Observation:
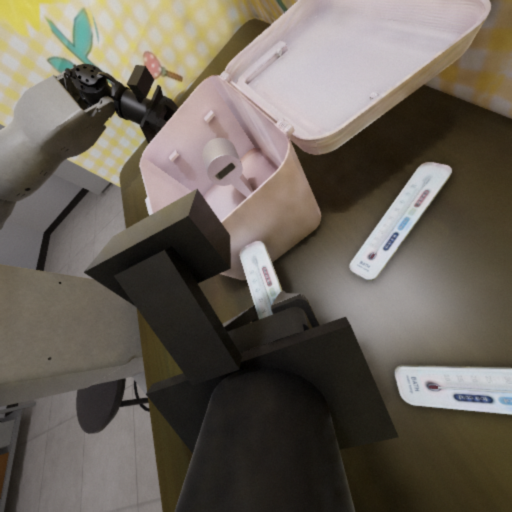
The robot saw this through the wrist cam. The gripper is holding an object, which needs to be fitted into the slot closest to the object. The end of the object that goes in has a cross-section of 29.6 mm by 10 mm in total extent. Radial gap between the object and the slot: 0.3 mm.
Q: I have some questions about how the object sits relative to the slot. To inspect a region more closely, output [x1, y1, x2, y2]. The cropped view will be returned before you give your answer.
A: [140, 120, 370, 350]
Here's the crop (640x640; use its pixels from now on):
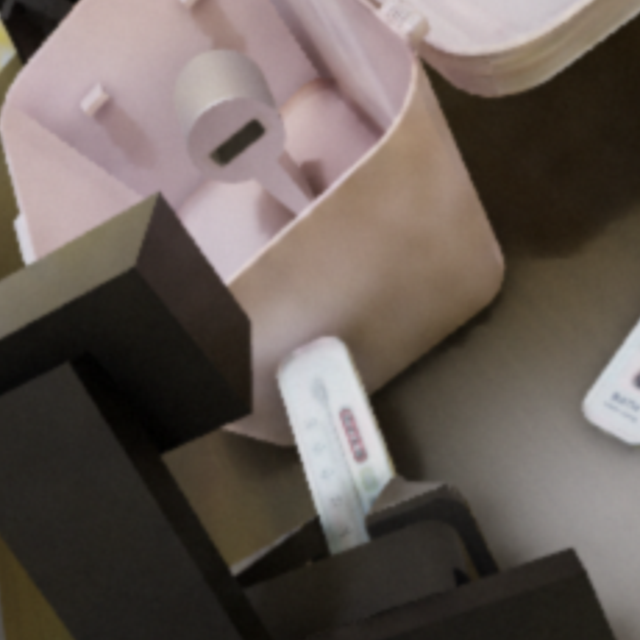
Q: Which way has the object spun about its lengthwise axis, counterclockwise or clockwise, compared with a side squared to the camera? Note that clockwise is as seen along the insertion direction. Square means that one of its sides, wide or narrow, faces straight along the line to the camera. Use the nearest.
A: Counterclockwise
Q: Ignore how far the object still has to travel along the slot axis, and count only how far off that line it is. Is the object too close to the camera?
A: No.
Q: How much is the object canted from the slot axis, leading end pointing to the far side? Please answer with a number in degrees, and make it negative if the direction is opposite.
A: -2
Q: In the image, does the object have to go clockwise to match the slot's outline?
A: No.
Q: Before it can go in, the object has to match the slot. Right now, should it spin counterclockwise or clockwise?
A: counterclockwise
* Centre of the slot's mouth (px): [237, 143]
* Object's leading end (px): [308, 348]
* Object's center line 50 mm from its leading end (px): [347, 464]
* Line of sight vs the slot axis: 39°
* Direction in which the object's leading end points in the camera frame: [-0.29, -0.85, 0.43]
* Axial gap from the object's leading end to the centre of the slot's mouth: 122.8 mm
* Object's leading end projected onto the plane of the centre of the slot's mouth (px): [239, 148]
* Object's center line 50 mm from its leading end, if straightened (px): [347, 463]
